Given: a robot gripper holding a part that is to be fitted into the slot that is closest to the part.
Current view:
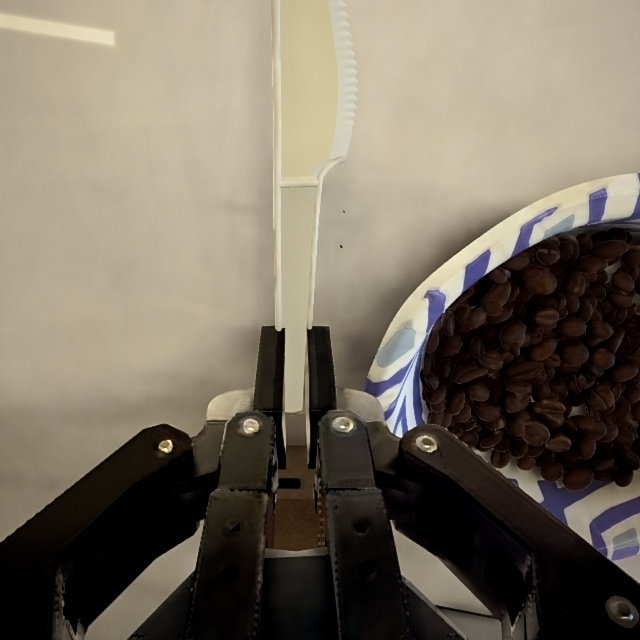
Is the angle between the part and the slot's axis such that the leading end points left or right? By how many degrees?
right, 1.1°
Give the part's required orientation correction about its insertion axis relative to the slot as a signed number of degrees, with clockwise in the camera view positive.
4.5°
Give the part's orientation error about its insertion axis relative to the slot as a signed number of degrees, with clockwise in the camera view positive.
-4.5°
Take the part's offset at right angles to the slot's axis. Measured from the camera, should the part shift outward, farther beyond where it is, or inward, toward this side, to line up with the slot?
Outward
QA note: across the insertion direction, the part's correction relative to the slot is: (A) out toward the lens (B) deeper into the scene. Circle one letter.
B
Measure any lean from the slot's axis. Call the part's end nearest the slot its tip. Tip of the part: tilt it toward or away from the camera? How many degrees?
Toward, 7.9°
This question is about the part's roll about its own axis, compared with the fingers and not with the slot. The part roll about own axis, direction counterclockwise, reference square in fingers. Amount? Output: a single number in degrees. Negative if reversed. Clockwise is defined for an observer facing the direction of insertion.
4.7
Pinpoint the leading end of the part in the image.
[292, 413]
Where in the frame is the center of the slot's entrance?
[284, 483]
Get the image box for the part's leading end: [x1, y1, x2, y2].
[276, 409, 307, 418]
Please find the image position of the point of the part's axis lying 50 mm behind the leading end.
[294, 288]
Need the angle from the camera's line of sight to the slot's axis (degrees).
44.8°
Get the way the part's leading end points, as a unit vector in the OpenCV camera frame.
[-0.04, 0.79, 0.61]
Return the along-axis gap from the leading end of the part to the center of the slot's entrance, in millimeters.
35 mm
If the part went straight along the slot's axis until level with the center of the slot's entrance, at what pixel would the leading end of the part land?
[288, 491]
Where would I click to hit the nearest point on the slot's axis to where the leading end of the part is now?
[287, 406]
